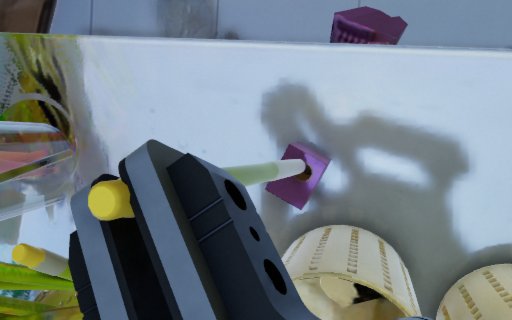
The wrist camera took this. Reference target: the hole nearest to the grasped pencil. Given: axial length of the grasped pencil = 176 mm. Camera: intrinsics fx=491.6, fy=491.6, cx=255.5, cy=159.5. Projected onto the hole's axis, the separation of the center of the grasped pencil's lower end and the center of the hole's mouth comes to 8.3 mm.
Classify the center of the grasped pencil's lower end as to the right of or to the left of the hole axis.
Left

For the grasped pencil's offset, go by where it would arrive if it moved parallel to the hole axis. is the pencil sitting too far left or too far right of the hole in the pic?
too far left

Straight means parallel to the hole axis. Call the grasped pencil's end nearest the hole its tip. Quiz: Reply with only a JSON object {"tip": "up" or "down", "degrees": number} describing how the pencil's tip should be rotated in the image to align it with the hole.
{"tip": "up", "degrees": 2.8}

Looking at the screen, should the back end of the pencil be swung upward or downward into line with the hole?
downward

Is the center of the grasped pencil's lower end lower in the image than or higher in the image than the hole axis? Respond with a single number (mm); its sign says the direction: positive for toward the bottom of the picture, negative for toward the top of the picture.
-3.9

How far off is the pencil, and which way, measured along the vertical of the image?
3.9 mm toward the top

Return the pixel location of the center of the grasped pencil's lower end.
(298, 166)

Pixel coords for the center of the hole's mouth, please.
(303, 172)

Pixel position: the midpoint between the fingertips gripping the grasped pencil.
(152, 207)

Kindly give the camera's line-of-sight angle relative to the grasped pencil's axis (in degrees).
10.6°

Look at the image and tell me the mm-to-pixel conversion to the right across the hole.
1.9

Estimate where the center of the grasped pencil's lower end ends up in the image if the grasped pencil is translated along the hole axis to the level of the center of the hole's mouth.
(301, 164)

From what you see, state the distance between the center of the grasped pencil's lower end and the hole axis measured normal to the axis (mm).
4.0 mm
